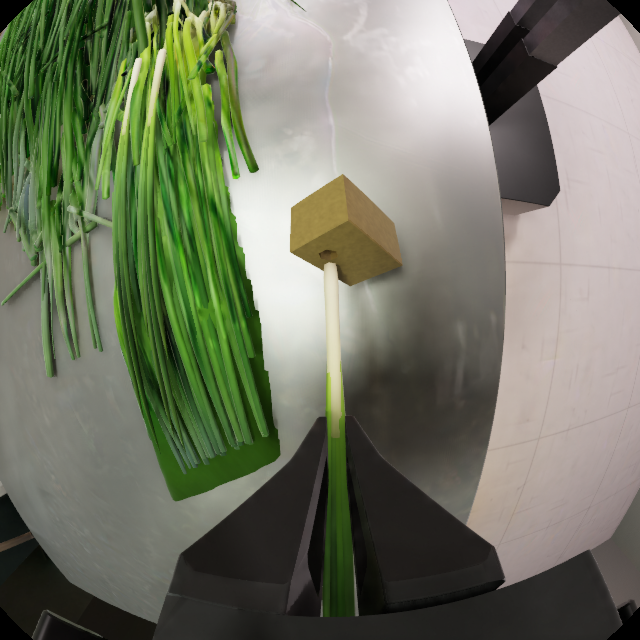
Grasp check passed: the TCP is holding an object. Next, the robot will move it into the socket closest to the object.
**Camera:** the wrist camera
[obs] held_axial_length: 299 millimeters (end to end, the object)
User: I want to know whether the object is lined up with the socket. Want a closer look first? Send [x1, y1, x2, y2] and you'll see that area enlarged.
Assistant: [280, 240, 390, 350]
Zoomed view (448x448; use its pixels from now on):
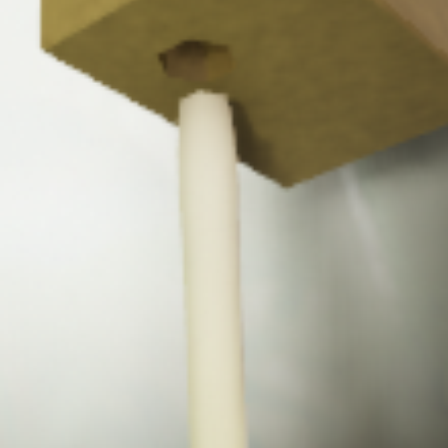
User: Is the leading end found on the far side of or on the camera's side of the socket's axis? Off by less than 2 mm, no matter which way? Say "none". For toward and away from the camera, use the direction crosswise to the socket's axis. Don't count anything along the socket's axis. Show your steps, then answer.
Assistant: Leading end at (204, 95), socket at (197, 61)
Gap along the axis ≈ 1.0 mm
Pushed straight in, it lands at (204, 88)
Its miss has a component of 27.1 px away from the camera
Scale that way ≈ 4.89 px/mm
Offset = 27.1 / 4.89 = 5.5 mm
=> Far side
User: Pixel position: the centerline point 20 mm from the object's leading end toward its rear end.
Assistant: (211, 254)
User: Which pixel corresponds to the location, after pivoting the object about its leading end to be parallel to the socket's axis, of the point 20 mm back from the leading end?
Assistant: (213, 255)
